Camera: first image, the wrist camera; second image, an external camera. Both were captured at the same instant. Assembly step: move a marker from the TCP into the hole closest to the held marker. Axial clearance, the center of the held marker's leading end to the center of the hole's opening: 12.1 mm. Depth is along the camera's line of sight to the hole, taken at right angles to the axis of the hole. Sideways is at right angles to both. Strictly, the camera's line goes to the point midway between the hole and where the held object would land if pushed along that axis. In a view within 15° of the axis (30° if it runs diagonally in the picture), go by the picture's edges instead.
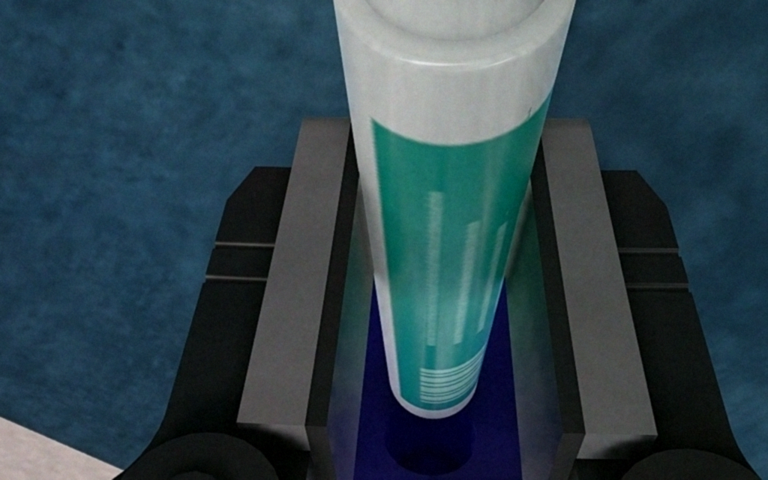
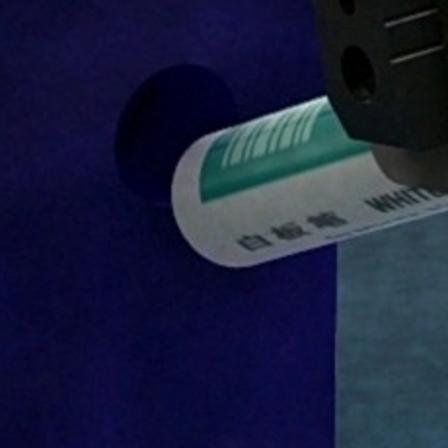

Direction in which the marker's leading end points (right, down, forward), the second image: [-0.51, 0.14, 0.85]
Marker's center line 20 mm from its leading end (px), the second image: (311, 174)
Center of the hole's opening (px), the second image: (176, 135)
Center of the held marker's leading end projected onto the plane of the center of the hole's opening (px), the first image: (431, 414)

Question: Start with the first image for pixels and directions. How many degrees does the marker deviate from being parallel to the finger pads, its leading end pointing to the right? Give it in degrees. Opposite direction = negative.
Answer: 0
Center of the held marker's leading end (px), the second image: (230, 199)
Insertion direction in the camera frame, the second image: [-0.58, -0.29, 0.76]

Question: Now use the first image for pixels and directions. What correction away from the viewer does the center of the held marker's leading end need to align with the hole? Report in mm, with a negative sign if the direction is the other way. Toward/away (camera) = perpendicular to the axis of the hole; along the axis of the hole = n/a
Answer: -5

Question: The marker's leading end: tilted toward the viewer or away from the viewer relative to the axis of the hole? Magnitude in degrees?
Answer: Away, 26°

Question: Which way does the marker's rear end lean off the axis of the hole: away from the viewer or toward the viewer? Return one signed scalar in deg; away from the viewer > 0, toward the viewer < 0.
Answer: -26
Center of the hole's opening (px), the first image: (430, 434)
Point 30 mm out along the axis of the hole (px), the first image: (433, 328)
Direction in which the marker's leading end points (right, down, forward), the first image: [0.05, 0.43, 0.90]
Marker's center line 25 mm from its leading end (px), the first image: (435, 334)
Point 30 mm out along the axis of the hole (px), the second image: (313, 202)
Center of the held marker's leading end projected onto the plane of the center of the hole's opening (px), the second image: (177, 172)
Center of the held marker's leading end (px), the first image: (433, 375)
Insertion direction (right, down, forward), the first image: [0.02, 0.78, 0.63]

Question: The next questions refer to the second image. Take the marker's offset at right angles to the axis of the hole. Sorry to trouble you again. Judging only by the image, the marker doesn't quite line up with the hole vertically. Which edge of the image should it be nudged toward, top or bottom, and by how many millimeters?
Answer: Top, 4 mm
